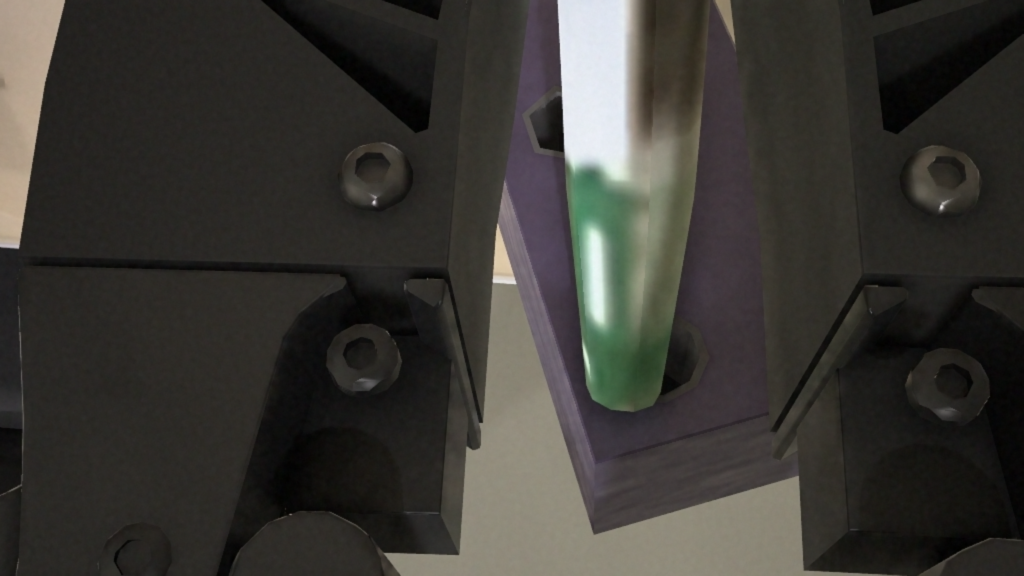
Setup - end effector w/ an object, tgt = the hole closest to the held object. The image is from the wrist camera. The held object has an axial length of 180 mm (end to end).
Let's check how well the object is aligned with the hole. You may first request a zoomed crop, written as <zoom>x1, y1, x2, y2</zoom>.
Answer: <zoom>460, 116, 920, 576</zoom>
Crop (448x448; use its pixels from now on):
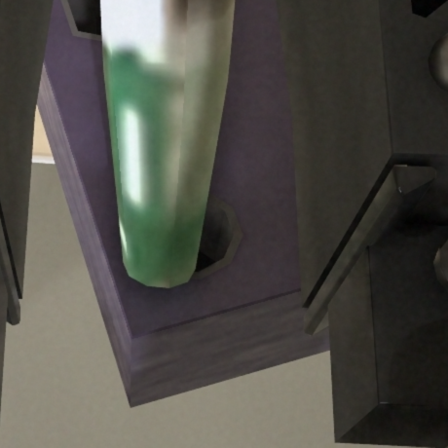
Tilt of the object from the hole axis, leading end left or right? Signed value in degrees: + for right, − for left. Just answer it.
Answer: 2.7
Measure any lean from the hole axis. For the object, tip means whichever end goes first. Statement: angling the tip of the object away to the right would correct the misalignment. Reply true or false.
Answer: false
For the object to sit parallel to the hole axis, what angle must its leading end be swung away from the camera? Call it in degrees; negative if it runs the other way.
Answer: 23.7
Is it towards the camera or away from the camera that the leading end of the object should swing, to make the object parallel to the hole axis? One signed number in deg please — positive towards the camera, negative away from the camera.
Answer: -23.7
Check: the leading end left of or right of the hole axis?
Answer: Left
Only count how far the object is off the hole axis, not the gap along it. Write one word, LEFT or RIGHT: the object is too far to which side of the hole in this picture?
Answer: LEFT
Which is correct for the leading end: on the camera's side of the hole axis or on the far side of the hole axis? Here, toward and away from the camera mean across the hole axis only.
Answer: Camera's side
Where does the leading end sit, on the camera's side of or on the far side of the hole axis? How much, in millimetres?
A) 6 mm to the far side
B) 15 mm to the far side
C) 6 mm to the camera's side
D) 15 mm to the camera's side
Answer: C
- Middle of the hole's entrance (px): [185, 233]
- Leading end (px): [159, 268]
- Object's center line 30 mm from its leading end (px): [163, 79]
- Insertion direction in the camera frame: [0.06, 0.43, 0.90]
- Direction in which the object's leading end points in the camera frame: [0.05, 0.76, 0.65]
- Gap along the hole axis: 2 mm
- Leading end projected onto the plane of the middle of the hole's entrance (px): [158, 275]
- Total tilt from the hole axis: 23.9 degrees
